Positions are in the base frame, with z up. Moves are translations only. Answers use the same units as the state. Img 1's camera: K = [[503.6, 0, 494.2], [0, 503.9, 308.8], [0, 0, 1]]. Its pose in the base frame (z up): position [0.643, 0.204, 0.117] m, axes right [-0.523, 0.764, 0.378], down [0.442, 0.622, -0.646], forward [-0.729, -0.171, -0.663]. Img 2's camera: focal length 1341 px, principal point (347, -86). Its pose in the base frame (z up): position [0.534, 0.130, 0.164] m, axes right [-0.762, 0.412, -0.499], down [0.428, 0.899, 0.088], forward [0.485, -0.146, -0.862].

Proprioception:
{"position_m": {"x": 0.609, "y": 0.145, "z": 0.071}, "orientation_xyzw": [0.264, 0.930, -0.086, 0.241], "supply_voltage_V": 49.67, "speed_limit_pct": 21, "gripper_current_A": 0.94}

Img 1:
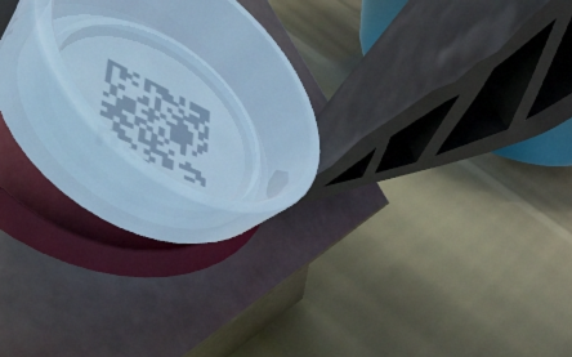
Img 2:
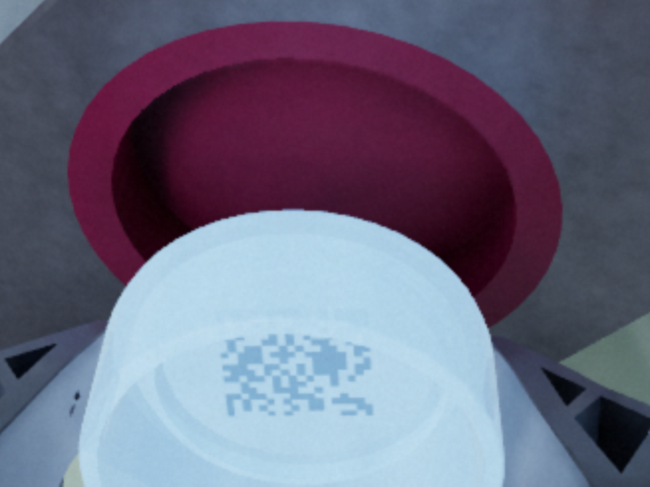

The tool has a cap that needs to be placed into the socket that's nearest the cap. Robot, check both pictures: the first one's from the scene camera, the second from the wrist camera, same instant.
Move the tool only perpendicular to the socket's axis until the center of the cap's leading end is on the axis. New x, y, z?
{"x": 0.606, "y": 0.142, "z": 0.073}
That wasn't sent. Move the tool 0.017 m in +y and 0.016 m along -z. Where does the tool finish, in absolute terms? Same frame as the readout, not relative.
{"x": 0.609, "y": 0.162, "z": 0.055}
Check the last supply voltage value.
49.67 V
